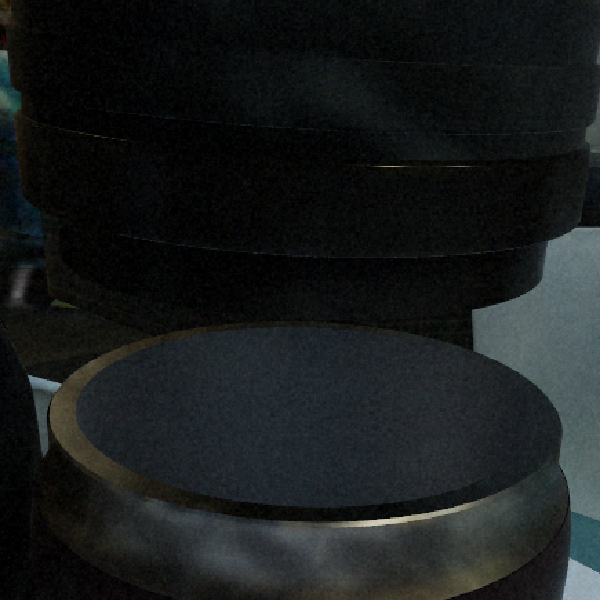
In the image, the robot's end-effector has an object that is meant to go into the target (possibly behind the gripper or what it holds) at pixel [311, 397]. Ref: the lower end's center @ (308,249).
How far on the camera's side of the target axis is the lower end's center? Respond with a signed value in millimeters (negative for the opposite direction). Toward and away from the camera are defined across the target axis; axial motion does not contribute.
-2.7
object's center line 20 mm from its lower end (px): (311,106)
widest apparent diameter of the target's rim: 461 px
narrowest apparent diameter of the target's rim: 179 px
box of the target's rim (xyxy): [74, 327, 535, 506]
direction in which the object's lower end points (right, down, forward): [-0.06, 0.91, 0.42]
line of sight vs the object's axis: 77°
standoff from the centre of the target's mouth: 22.5 mm
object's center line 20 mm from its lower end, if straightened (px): (312,106)
